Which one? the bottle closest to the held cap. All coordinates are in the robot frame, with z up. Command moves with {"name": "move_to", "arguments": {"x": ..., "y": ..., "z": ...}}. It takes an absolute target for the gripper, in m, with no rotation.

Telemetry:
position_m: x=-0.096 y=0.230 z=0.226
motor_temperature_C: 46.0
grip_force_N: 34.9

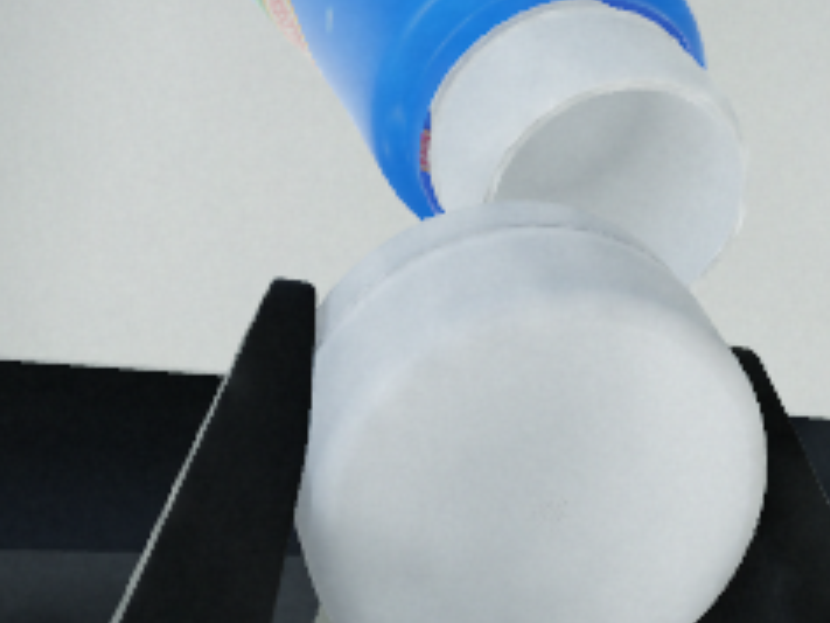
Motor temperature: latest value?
46.0 C
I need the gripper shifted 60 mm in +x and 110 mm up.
{"name": "move_to", "arguments": {"x": -0.036, "y": 0.230, "z": 0.336}}
